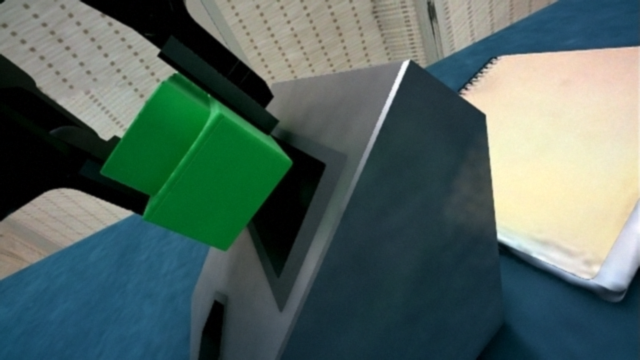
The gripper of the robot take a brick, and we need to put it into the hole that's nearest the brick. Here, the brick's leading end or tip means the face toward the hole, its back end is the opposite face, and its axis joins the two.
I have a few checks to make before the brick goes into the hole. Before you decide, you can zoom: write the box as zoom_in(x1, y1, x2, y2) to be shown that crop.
zoom_in(70, 10, 420, 360)
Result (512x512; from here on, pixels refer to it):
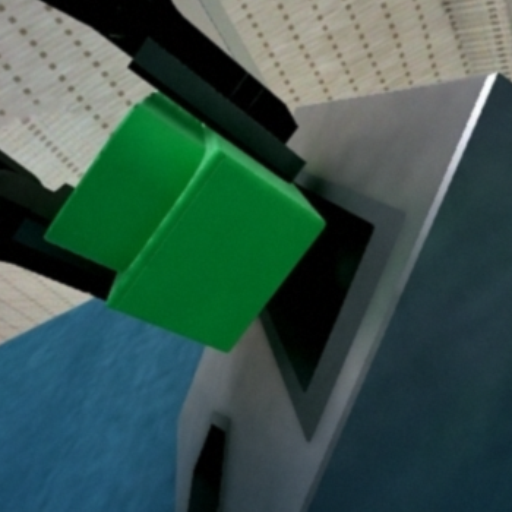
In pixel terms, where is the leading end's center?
[254, 231]
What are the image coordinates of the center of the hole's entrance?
[294, 258]
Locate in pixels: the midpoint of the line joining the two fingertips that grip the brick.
[224, 213]
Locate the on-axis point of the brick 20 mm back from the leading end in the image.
[180, 187]
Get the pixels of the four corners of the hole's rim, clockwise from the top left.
[288, 179], [375, 225], [304, 395], [251, 275]
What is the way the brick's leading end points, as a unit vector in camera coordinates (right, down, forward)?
[0.70, 0.48, 0.53]
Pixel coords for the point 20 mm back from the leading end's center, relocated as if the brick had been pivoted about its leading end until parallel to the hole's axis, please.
[171, 204]
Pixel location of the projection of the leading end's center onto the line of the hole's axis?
[258, 247]
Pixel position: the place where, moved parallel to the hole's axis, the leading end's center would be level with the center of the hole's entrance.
[287, 241]
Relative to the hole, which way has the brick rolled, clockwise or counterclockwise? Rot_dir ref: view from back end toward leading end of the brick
clockwise
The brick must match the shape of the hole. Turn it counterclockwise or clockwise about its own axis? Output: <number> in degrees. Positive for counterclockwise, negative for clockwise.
7
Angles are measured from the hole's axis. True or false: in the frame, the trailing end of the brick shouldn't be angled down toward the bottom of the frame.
False
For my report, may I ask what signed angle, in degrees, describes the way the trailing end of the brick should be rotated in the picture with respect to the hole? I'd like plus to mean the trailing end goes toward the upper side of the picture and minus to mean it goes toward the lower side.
-13°
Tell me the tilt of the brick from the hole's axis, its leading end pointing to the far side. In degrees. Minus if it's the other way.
6
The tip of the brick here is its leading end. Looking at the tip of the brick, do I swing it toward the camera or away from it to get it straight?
Toward
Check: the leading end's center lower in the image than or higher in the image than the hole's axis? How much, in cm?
0.34 cm higher
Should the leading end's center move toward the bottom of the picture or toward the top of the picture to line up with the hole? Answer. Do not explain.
down
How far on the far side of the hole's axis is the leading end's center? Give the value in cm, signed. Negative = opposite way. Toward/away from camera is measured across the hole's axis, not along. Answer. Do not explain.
0.96
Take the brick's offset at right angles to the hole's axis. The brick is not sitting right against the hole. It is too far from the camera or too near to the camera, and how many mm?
Too far from the camera, by 9.6 mm.
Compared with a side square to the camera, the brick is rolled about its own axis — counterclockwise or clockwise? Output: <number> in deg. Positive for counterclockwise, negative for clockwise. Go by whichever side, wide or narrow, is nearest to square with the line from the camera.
-14
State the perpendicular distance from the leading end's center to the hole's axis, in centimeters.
1.02
